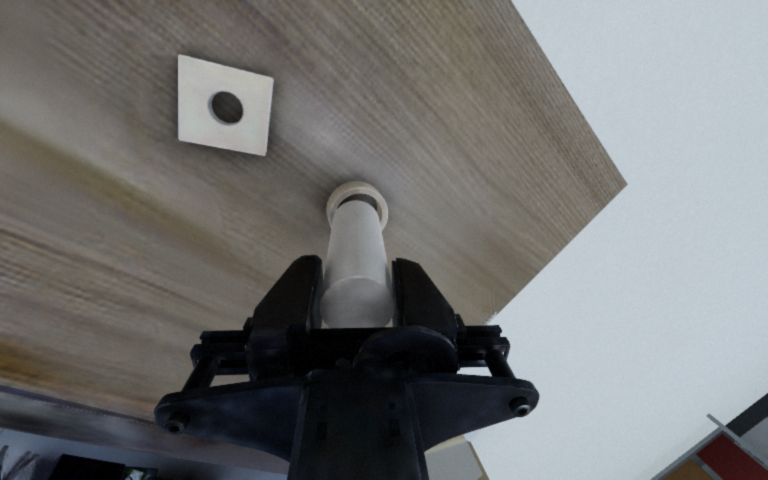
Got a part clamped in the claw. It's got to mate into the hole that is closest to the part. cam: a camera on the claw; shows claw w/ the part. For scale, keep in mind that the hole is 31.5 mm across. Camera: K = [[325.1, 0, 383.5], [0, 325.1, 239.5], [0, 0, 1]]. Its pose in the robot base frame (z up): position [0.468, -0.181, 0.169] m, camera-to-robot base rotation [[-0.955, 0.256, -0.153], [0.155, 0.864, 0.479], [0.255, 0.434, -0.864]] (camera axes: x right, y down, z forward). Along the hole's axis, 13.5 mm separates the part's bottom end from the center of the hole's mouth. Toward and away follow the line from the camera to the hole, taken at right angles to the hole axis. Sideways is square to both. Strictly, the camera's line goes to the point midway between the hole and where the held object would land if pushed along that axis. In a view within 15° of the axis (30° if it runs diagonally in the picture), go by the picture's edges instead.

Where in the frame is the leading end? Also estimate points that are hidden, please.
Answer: (356, 222)
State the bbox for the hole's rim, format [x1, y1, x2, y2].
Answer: [335, 193, 382, 238]
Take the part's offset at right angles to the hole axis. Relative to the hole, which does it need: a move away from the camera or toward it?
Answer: away
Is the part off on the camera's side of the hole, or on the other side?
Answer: the camera's side
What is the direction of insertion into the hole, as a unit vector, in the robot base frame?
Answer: [0.00, 0.00, -1.00]
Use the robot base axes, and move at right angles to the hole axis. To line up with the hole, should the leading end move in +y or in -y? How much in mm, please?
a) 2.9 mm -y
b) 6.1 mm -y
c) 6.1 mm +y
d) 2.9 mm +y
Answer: d
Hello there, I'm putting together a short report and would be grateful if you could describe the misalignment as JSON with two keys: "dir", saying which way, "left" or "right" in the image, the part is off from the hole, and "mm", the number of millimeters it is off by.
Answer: {"dir": "left", "mm": 3.4}
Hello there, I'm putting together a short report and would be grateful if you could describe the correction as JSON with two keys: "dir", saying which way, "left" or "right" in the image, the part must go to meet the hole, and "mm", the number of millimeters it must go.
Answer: {"dir": "right", "mm": 3.4}
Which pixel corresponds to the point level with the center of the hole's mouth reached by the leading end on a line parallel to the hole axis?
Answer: (352, 214)
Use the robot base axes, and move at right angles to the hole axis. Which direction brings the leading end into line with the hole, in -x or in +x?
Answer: -x
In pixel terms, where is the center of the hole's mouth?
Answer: (359, 216)
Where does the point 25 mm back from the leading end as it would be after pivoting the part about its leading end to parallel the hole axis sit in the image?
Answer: (364, 239)
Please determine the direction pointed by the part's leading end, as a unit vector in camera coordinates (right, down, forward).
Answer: [-0.08, -0.42, 0.90]
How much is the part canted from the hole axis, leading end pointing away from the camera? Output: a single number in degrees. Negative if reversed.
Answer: 5
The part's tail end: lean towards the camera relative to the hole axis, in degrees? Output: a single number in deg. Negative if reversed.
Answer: 5
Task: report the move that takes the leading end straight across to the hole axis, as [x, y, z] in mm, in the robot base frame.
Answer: [-4.1, 2.9, 0.0]
